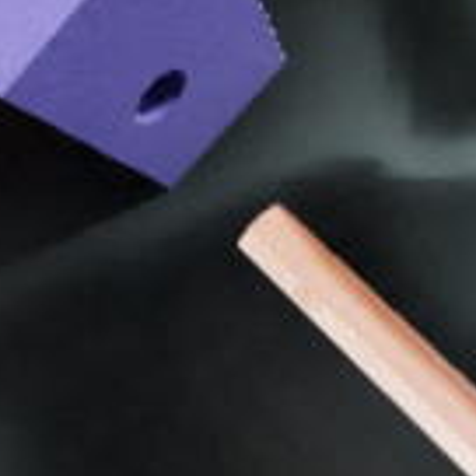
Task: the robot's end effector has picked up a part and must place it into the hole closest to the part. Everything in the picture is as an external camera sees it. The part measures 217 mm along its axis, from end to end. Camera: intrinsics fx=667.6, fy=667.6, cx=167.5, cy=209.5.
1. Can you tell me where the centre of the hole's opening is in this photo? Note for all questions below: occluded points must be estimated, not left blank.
[161, 97]
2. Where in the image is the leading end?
[258, 224]
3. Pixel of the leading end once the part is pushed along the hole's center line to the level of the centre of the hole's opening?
[135, 109]
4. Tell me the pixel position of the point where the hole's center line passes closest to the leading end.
[282, 208]
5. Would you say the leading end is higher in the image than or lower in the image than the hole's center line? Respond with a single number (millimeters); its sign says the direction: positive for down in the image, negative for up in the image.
2.9
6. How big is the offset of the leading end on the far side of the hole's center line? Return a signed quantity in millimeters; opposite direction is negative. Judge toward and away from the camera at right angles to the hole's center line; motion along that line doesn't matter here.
-2.9
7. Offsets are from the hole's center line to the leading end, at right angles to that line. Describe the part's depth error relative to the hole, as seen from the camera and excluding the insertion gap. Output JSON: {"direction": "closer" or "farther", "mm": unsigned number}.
{"direction": "closer", "mm": 2.9}
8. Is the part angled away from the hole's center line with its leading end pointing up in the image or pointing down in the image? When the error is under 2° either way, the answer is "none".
none
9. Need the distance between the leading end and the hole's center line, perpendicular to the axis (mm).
4.1 mm
